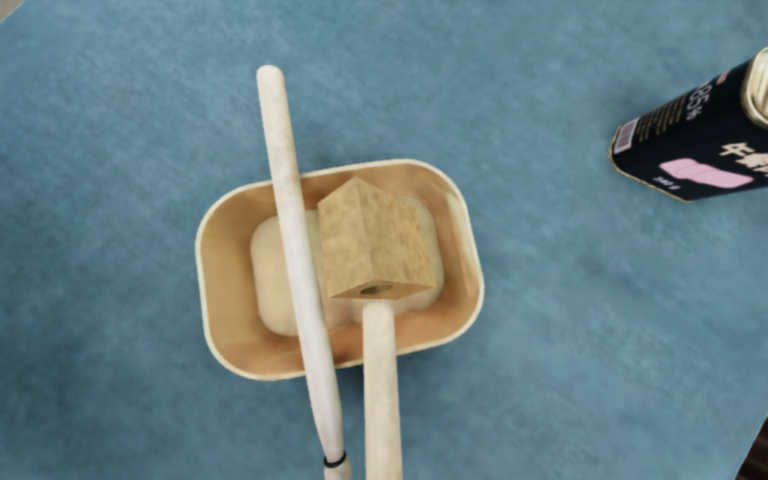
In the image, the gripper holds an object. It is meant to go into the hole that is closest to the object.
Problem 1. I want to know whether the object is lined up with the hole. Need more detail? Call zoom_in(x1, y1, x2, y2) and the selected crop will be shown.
zoom_in(310, 260, 470, 420)
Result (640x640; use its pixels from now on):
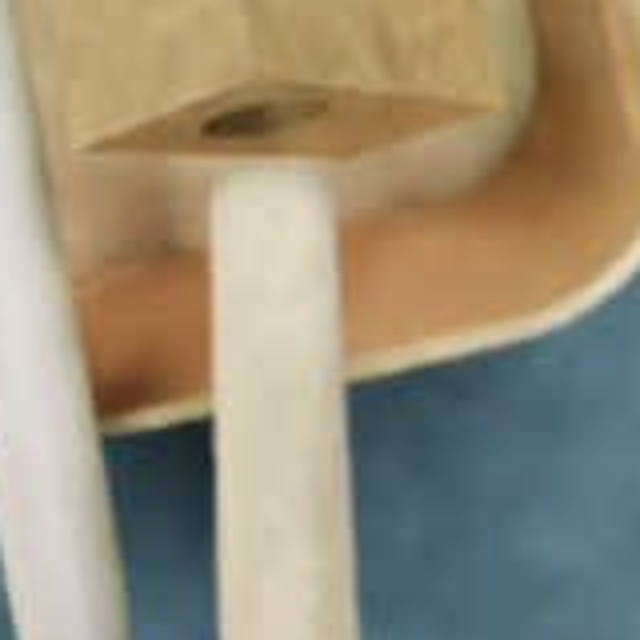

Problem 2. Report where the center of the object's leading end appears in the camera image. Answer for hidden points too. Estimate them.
(270,168)

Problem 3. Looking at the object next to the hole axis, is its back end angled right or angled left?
Left

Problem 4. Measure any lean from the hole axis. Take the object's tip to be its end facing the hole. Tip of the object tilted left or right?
Right

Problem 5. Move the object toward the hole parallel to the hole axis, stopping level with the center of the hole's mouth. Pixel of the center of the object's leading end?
(261,119)

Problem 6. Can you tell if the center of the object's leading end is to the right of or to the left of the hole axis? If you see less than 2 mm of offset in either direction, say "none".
none

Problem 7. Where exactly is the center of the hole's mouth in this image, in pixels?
(265,118)

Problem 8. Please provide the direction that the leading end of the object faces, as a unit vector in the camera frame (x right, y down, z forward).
[-0.04, -0.92, 0.39]

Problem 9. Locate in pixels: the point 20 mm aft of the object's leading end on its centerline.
(275,337)

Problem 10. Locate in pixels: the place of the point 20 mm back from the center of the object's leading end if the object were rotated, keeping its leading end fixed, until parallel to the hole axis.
(301,334)

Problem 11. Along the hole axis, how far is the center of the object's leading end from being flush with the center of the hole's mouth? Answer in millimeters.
6.3 mm

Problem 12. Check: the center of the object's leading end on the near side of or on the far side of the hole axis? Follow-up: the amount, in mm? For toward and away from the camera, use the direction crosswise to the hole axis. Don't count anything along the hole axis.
Hard to tell from this view: probably between 5.0 mm to the near side and 5.0 mm to the far side. I'd look again from closer, or from another side.
